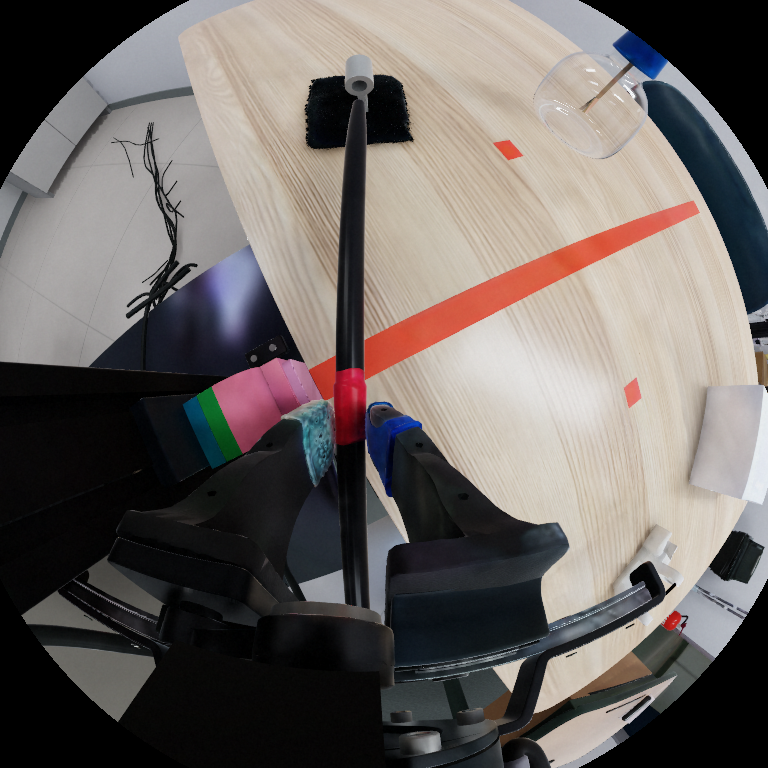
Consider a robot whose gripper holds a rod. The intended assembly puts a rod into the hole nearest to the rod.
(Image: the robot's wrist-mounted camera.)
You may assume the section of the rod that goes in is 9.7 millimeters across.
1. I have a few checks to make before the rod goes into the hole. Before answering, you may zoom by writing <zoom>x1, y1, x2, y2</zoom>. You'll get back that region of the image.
<zoom>320, 60, 420, 160</zoom>
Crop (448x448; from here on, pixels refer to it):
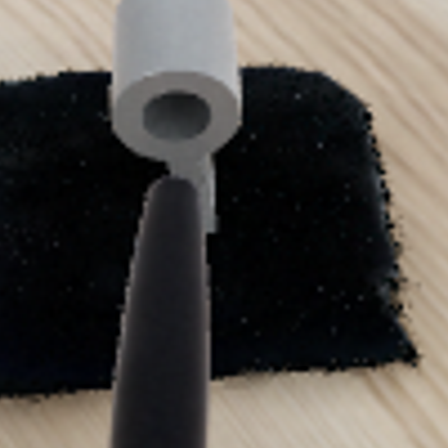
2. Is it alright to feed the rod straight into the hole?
No. Tilt the rod's rear end 3° right and 3° to the far side, pivoting on its leading end. Shift the rod 0.6 mm right. Then slide it straight in.
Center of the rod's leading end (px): [174, 187]
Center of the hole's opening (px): [176, 116]
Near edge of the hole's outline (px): [175, 91]
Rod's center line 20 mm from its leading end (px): [169, 260]
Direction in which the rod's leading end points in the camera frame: [-0.01, -1.00, 0.04]
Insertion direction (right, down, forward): [-0.06, -1.00, -0.02]
